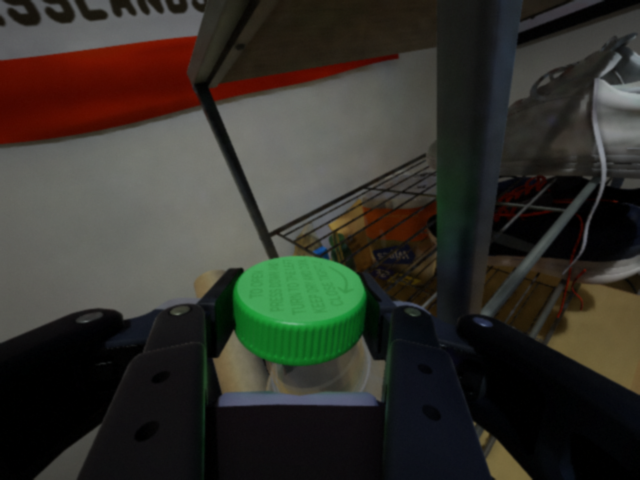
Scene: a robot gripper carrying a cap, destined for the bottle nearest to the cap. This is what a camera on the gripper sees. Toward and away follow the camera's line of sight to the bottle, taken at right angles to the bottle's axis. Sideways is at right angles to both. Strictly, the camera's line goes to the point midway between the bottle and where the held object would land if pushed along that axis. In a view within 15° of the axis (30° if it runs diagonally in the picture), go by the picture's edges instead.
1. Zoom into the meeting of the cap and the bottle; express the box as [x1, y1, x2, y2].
[170, 200, 420, 450]
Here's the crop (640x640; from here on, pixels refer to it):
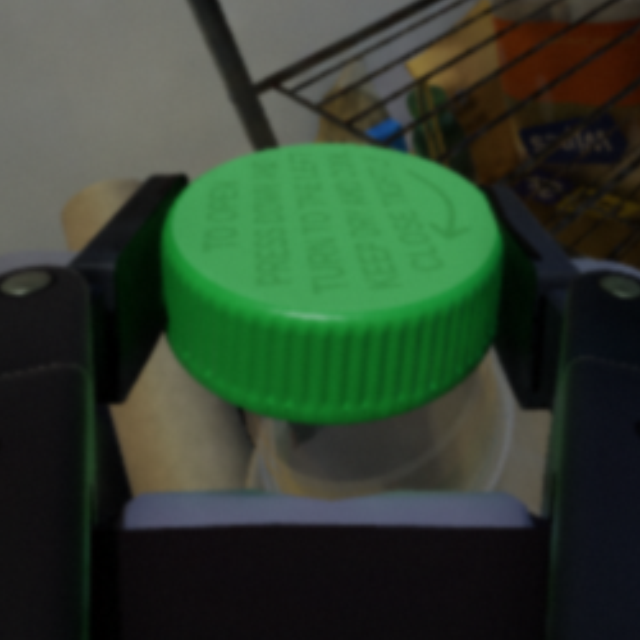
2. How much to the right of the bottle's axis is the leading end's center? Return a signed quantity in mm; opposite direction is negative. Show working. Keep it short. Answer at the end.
Leading end at (334, 287), bottle at (362, 355)
Gap along the axis ≈ 20.4 mm
Pushed straight on, it lands at (363, 357)
Its miss has a component of 0.1 px to the right
Scale that way ≈ 5.07 px/mm
Offset = 0.1 / 5.07 = 0.0 mm
Answer: 0.0
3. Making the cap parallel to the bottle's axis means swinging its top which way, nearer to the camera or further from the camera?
Nearer
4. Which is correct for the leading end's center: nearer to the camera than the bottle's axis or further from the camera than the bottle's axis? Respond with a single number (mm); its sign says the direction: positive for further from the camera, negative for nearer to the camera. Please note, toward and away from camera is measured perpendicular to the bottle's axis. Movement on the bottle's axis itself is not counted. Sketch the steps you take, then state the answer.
Leading end at (334, 287), bottle at (362, 355)
Gap along the axis ≈ 20.4 mm
Pushed straight on, it lands at (363, 357)
Its miss has a component of 2.4 px nearer to the camera
Scale that way ≈ 4.1 px/mm
Offset = 2.4 / 4.1 = 0.6 mm
Answer: -0.6
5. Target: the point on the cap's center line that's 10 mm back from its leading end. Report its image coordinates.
(337, 240)
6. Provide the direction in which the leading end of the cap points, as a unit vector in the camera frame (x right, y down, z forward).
[-0.07, 0.94, 0.33]
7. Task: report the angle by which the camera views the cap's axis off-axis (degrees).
53
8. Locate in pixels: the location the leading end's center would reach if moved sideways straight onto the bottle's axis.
(334, 285)
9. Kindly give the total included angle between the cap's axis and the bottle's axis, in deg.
20
